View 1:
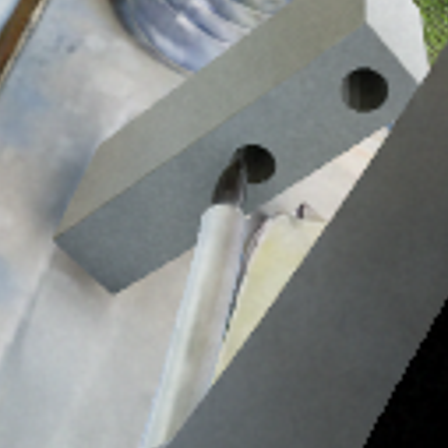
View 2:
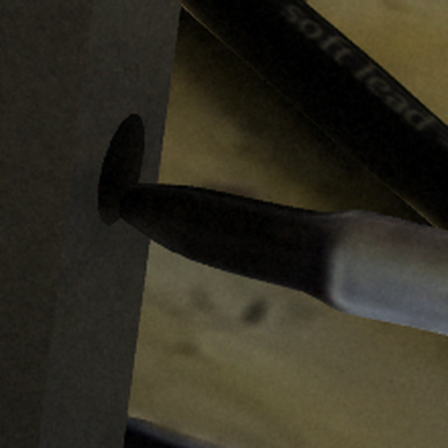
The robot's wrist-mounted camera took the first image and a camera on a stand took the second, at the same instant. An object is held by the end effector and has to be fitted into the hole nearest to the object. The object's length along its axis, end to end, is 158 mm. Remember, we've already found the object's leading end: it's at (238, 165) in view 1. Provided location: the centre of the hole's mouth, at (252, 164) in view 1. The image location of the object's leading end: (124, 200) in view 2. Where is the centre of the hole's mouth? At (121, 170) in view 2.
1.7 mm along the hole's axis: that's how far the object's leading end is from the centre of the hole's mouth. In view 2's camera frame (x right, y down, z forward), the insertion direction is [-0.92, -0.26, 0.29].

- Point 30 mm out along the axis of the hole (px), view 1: (235, 243)
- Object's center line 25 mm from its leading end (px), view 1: (222, 229)
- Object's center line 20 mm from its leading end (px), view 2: (315, 253)
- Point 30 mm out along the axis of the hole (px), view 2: (410, 249)
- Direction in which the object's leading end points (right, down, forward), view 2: [-0.92, -0.26, 0.30]
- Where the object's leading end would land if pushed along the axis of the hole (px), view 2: (108, 196)
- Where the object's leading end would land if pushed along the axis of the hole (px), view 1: (239, 161)
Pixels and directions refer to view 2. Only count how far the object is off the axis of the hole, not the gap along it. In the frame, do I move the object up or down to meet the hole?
up
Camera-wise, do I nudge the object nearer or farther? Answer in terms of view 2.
farther
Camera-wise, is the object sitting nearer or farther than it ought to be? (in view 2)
nearer
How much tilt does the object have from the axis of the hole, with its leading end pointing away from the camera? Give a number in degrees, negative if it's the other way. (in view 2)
1
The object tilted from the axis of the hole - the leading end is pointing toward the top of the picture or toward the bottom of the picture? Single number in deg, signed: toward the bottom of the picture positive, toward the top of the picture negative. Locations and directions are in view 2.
0
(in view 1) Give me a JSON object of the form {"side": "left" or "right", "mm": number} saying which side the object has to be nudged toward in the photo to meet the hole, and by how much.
{"side": "right", "mm": 3.2}
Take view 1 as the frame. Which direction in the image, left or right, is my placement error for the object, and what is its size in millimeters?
Left, 3.2 mm
